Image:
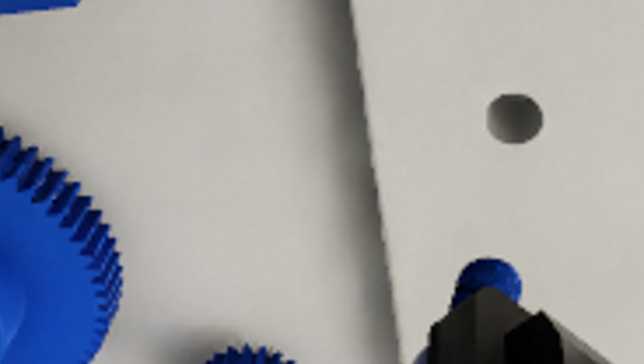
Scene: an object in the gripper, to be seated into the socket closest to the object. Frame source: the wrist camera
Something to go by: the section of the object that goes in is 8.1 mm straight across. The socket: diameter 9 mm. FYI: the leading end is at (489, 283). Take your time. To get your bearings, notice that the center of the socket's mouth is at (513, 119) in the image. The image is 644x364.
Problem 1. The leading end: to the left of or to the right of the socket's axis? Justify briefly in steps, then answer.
Leading end at (489, 283), socket at (513, 119)
Gap along the axis ≈ 42.6 mm
Pushed straight in, it lands at (501, 110)
Its miss has a component of 12.6 px to the left
Scale that way ≈ 6.47 px/mm
Offset = 12.6 / 6.47 = 1.9 mm
Final answer: Left
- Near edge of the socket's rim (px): (515, 94)
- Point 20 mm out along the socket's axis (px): (510, 192)
